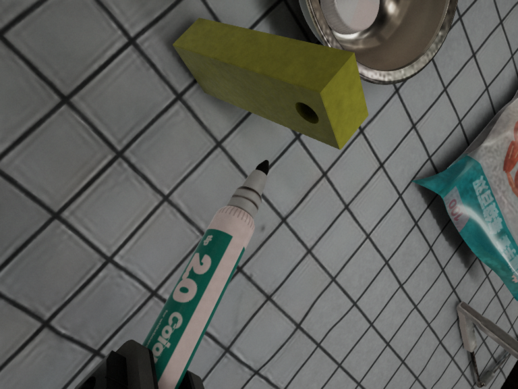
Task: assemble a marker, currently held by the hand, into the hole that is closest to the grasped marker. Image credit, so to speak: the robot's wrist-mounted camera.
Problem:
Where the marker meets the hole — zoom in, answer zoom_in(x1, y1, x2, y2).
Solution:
zoom_in(230, 90, 390, 250)
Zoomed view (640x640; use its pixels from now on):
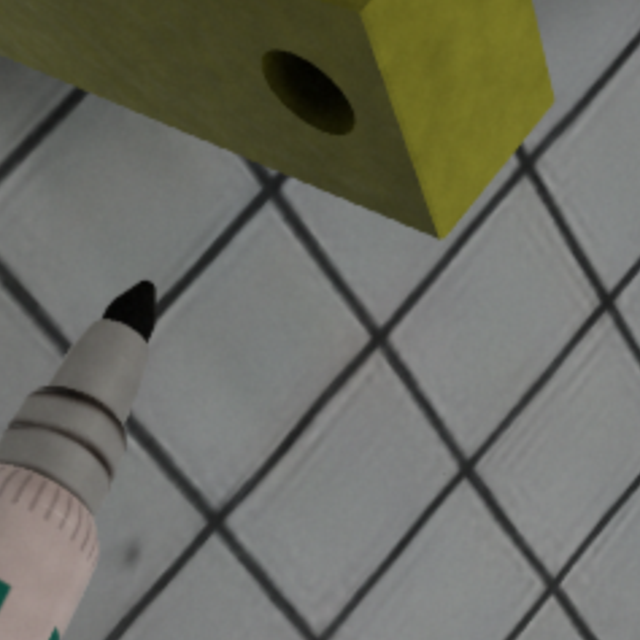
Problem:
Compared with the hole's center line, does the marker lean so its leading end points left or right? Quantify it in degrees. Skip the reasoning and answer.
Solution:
Left, 10°
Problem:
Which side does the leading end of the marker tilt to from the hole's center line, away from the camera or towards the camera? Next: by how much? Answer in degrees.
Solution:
Away, 19°
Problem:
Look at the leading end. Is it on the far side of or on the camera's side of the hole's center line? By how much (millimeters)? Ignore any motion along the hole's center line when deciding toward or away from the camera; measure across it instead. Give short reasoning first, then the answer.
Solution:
Leading end at [148, 284], hole at [307, 93]
Gap along the axis ≈ 27.0 mm
Pushed straight in, it lands at [303, 101]
Its miss has a component of 8.9 px away from the camera
Scale that way ≈ 3.99 px/mm
Offset = 8.9 / 3.99 = 2.2 mm
=> Far side, 2.2 mm
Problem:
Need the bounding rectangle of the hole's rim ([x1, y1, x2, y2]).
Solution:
[261, 50, 355, 135]
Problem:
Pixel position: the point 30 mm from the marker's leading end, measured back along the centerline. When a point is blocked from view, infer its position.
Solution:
[28, 514]
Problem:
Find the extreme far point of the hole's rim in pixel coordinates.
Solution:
[291, 112]
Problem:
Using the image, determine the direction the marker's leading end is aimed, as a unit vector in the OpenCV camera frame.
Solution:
[0.39, -0.78, 0.49]
